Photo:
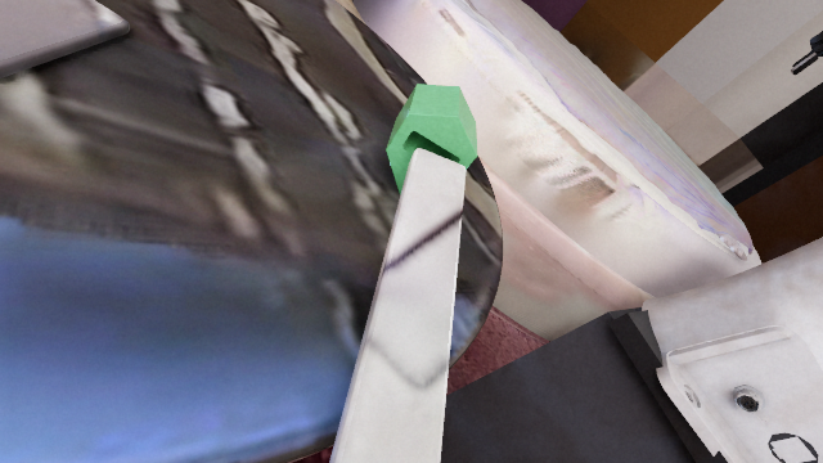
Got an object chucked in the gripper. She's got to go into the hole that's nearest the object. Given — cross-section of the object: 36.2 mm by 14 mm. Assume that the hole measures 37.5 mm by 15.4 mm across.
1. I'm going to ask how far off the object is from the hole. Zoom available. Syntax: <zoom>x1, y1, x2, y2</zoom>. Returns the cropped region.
<zoom>360, 90, 630, 360</zoom>
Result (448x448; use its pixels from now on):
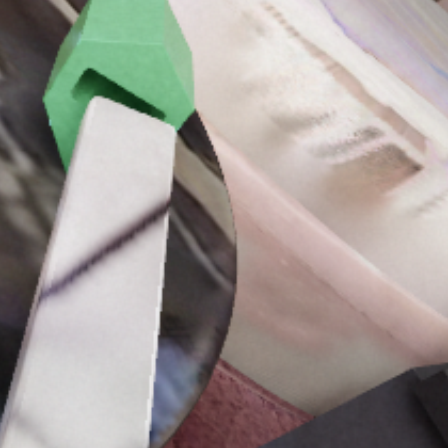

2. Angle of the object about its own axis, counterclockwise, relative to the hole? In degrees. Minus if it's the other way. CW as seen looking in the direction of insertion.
+10

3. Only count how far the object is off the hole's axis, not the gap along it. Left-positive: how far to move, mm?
5.4 mm

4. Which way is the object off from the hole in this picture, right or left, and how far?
Right, 5.4 mm

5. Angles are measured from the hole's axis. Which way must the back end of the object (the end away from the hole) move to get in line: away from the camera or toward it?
Toward it

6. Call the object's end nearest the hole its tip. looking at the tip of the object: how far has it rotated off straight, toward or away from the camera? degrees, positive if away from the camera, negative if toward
-6°

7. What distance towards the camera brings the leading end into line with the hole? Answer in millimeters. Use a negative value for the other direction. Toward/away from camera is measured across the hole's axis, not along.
+4.0

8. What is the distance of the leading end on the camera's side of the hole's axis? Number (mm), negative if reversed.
-4.0

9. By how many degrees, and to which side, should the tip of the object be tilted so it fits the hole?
2° to the left

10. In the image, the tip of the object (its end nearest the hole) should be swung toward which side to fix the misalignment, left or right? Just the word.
left

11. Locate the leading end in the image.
(129, 121)

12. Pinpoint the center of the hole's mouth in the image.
(118, 105)

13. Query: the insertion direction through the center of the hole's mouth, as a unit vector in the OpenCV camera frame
[0.11, -0.66, 0.74]

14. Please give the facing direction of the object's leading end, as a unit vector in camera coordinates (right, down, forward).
[0.16, -0.73, 0.67]

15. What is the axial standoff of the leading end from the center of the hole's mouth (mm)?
4.5 mm

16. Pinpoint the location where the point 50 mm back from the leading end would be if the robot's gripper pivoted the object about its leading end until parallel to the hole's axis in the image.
(121, 198)

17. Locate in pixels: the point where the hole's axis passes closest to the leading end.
(117, 110)

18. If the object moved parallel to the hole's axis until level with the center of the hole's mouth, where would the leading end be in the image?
(130, 115)

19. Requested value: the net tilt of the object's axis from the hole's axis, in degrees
6 degrees
